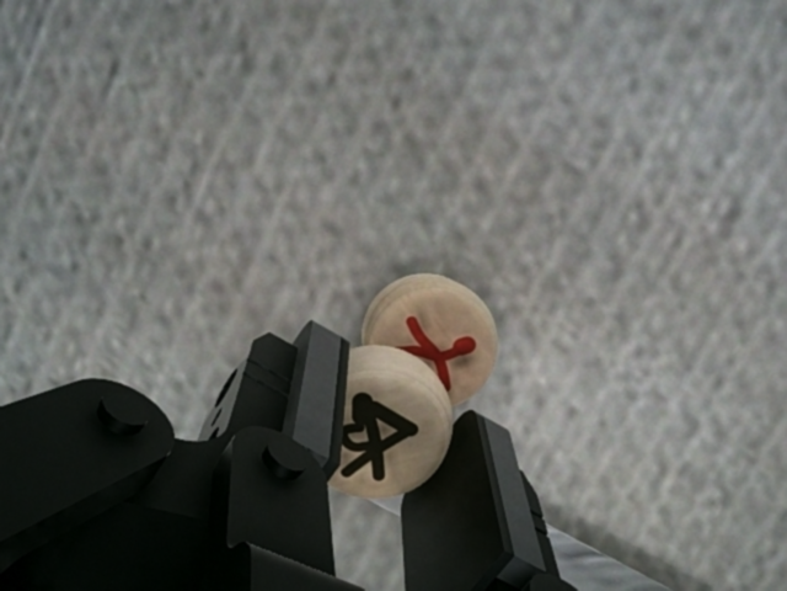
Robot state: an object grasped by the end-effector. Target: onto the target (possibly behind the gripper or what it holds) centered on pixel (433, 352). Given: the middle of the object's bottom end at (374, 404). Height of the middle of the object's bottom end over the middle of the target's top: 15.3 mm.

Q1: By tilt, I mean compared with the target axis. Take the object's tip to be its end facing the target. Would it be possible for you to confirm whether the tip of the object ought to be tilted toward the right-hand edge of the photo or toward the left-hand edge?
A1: It ought to be tilted toward the left-hand edge.

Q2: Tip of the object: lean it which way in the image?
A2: Left

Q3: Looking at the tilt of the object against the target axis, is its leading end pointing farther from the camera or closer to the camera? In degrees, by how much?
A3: 11° closer

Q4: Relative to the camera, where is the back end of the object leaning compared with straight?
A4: Away from the camera

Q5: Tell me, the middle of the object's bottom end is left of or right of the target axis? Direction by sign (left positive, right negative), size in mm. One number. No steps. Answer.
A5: 12

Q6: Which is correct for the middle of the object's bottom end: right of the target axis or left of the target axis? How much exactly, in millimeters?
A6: 12 mm left

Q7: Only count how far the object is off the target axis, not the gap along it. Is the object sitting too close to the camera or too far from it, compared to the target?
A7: Too far

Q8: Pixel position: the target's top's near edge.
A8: (424, 290)

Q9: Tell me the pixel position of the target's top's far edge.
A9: (442, 412)

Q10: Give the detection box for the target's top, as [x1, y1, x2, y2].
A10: [369, 290, 496, 412]

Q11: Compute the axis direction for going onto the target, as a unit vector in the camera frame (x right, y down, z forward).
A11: [-0.03, -0.22, 0.98]

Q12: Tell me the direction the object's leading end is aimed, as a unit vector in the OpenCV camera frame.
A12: [-0.02, -0.40, 0.92]

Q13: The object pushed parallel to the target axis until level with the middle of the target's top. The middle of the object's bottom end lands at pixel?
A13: (373, 376)

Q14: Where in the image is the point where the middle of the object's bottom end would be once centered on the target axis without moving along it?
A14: (440, 377)

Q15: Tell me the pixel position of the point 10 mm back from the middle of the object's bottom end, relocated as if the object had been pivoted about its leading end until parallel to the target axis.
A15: (375, 425)
